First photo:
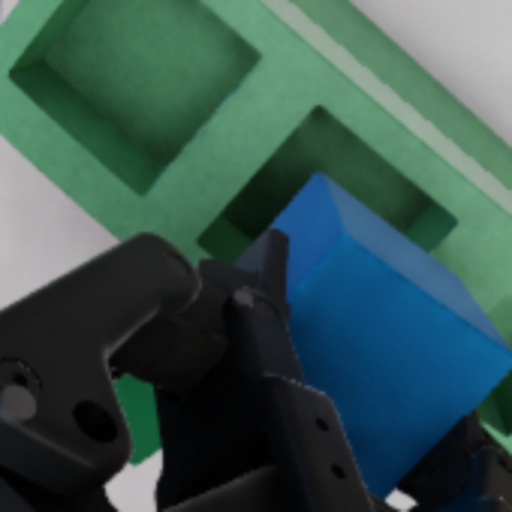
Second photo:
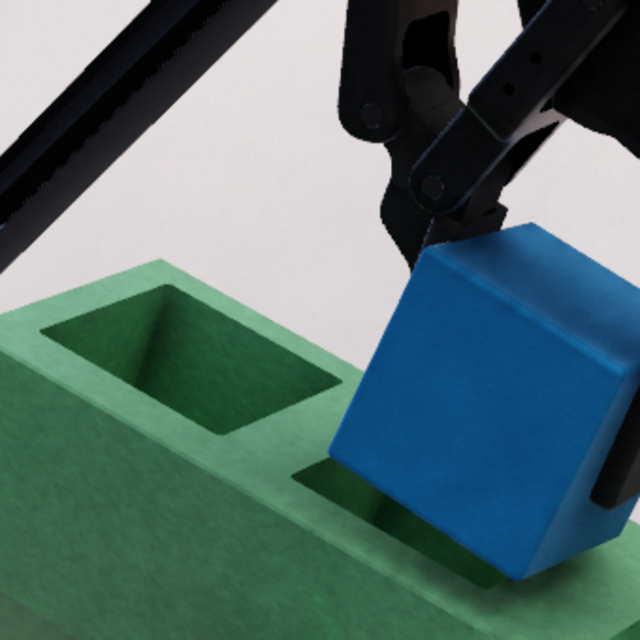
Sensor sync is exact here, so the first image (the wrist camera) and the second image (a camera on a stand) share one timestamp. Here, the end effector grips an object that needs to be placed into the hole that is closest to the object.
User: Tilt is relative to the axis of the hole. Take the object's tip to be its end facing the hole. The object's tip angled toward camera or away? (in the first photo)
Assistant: away
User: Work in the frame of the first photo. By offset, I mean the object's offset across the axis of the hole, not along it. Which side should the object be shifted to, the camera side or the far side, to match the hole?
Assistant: The camera side, 14.2 mm.
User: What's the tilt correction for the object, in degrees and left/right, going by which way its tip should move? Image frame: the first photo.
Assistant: 7.1° right
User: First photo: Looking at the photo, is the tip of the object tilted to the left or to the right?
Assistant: To the left.
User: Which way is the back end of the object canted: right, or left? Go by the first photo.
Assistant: It's canted right.
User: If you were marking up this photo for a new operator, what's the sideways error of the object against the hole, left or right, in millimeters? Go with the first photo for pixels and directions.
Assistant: Right, 0.9 mm
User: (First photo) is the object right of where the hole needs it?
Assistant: yes
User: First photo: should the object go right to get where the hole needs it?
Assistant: no
